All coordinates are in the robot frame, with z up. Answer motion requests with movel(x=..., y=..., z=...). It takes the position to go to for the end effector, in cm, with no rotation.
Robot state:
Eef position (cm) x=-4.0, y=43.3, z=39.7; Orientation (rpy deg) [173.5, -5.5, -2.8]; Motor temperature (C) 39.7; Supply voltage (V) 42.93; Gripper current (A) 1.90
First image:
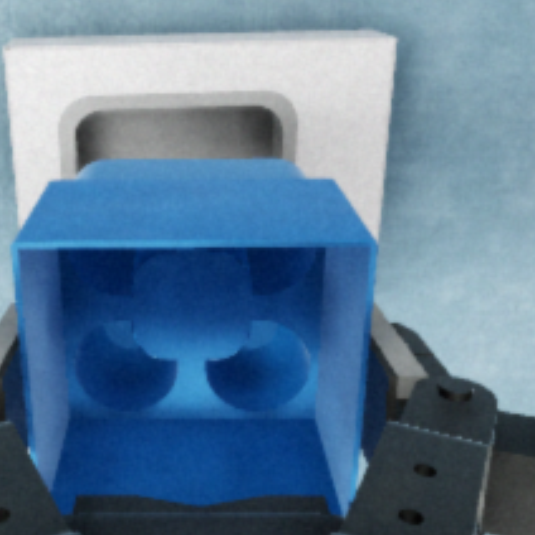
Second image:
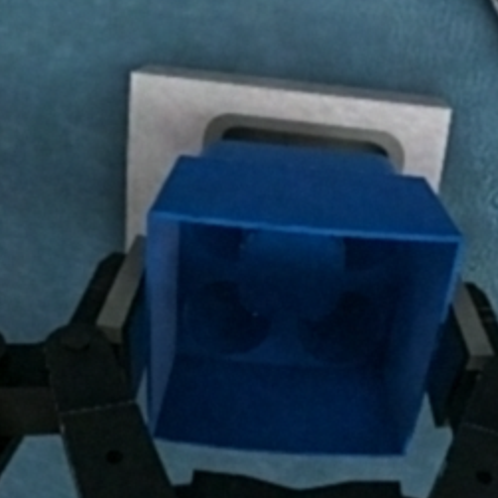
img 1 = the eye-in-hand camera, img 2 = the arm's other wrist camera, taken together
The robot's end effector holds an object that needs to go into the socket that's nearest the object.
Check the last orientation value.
[173.5, -5.5, -2.8]

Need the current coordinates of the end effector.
x=-4.0, y=43.3, z=39.7
